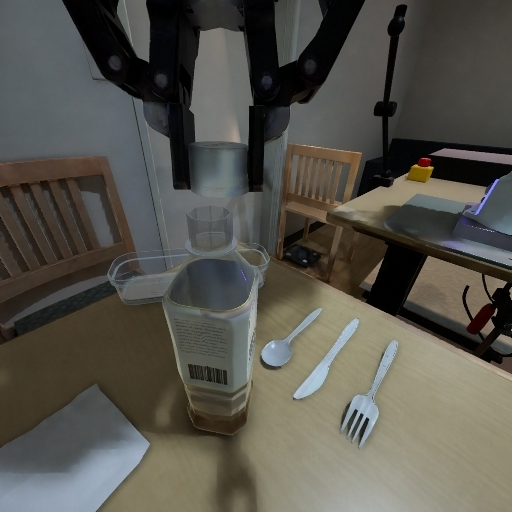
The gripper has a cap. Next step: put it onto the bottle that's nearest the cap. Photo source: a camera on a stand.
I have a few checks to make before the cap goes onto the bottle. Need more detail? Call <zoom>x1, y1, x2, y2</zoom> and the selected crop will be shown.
<zoom>170, 130, 290, 250</zoom>
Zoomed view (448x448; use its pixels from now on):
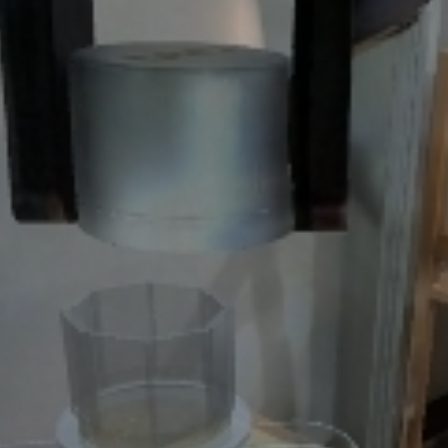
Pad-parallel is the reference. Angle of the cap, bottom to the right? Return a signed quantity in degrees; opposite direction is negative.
-1
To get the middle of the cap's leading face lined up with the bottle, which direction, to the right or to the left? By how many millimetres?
Left, 7.1 mm
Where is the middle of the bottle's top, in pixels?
(148, 307)
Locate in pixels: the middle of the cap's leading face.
(191, 217)
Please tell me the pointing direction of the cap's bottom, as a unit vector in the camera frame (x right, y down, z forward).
[-0.04, 0.85, 0.53]
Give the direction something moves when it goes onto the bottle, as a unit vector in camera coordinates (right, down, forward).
[-0.04, 0.85, 0.52]
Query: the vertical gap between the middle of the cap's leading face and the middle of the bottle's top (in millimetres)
15.0 mm
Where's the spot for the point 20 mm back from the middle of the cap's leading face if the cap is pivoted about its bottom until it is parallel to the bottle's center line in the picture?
(185, 67)
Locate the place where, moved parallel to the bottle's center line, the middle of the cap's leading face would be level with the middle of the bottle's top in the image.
(195, 315)
